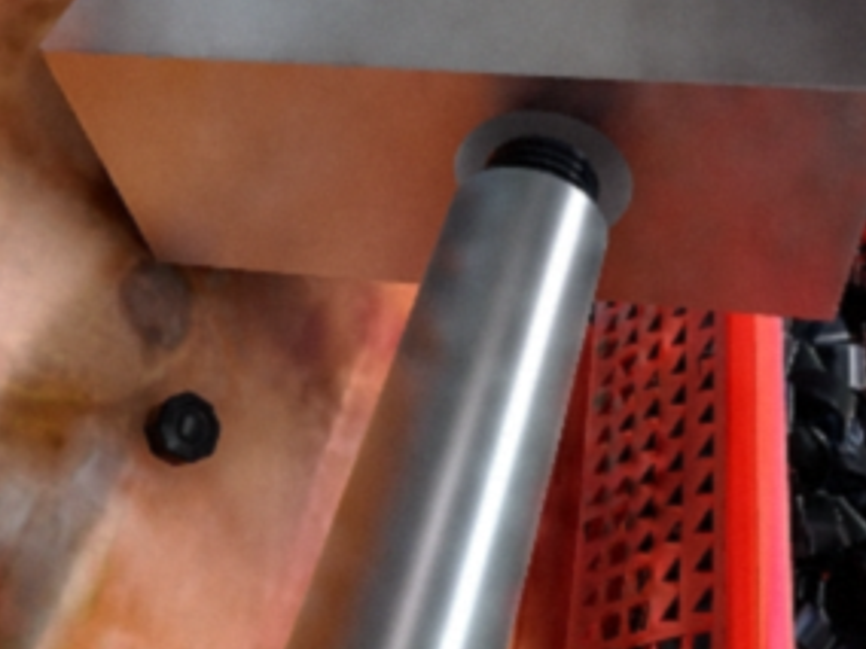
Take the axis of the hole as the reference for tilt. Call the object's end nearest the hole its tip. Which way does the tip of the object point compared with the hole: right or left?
Right
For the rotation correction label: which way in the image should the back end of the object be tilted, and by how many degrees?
Right, 4°
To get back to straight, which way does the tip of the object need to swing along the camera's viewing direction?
Away from the camera
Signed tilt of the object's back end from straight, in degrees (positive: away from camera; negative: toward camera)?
+4°
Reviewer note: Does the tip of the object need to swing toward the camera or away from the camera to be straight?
The tip needs to swing 4° away from the camera.
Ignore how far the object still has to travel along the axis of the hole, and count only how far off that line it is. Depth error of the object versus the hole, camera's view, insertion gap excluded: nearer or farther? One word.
nearer
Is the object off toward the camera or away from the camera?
toward the camera
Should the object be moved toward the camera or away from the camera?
away from the camera
